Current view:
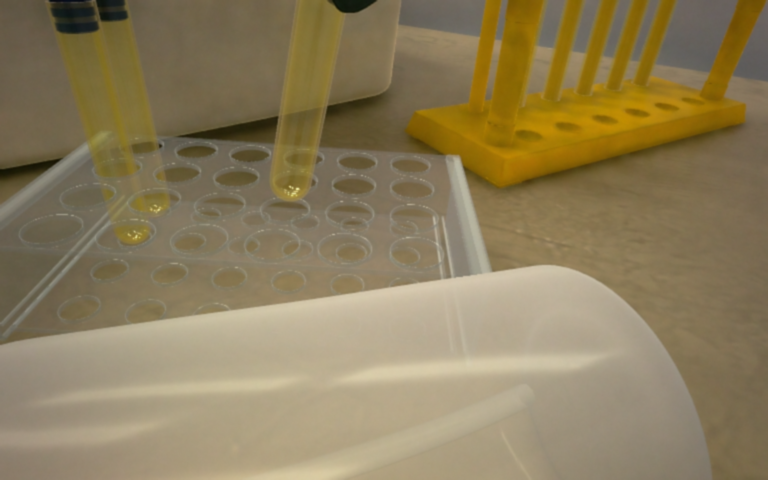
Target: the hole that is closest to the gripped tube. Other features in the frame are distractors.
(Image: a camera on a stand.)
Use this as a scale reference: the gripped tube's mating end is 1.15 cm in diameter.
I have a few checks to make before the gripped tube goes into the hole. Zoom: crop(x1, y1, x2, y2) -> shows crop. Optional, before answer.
crop(210, 50, 400, 240)
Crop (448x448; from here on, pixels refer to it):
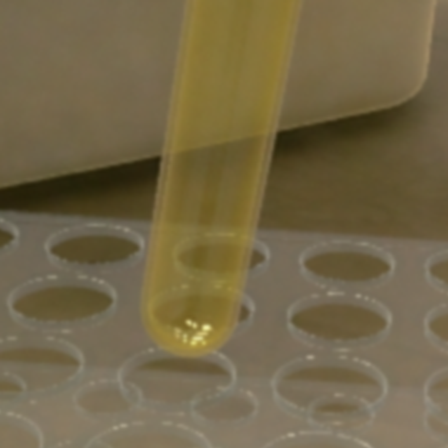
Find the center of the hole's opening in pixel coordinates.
(177, 373)
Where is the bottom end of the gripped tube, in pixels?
(182, 351)
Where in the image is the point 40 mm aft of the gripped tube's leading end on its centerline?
(242, 12)
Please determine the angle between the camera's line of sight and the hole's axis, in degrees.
60 degrees
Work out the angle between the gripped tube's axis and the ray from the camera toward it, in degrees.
65 degrees
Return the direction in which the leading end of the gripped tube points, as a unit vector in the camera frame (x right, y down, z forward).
[-0.25, 0.85, 0.46]
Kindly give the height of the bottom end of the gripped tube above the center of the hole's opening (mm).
3.0 mm
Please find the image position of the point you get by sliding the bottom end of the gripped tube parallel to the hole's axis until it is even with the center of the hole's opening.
(183, 373)
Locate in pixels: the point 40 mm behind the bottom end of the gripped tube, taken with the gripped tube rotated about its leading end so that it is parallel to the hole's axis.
(167, 6)
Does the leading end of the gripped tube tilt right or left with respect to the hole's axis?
Left
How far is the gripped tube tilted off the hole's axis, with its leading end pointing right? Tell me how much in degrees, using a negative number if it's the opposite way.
-11
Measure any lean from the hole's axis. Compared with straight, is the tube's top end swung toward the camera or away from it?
The top end is swung away from the camera.
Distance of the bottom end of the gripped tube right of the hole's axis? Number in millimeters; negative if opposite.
0.7
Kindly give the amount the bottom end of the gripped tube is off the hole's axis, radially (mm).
0.7 mm
